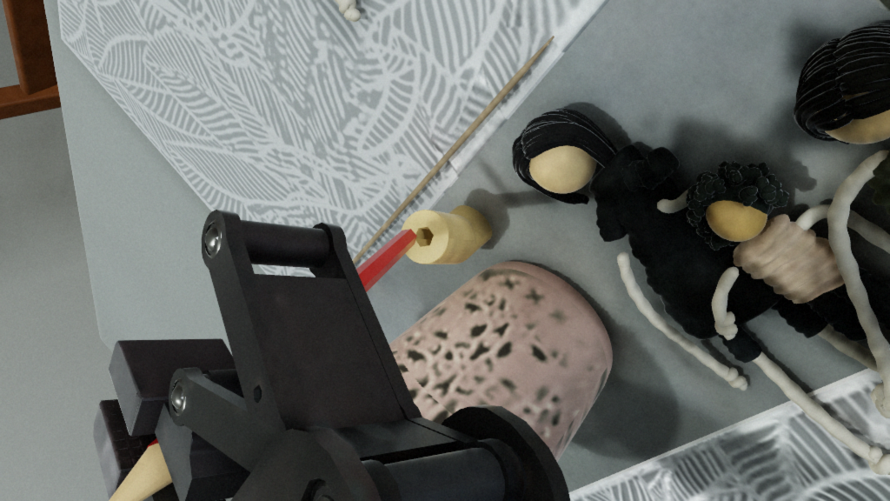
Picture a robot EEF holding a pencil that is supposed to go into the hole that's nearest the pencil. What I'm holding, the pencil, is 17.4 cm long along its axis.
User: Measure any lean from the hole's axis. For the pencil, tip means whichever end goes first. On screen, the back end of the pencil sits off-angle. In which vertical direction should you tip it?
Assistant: Up
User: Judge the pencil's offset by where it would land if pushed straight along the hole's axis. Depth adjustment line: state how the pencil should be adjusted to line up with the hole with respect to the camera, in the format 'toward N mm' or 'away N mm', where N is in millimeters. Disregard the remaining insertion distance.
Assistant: toward 1.8 mm
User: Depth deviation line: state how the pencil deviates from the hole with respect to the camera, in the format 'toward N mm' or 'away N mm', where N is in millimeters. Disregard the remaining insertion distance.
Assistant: away 1.8 mm
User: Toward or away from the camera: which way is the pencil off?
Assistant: Away from the camera
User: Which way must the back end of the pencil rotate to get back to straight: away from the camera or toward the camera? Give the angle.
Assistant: Away from the camera, 15°
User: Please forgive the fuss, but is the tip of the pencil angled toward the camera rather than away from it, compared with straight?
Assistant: No
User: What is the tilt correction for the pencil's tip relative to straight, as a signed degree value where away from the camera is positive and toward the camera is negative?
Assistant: -15°
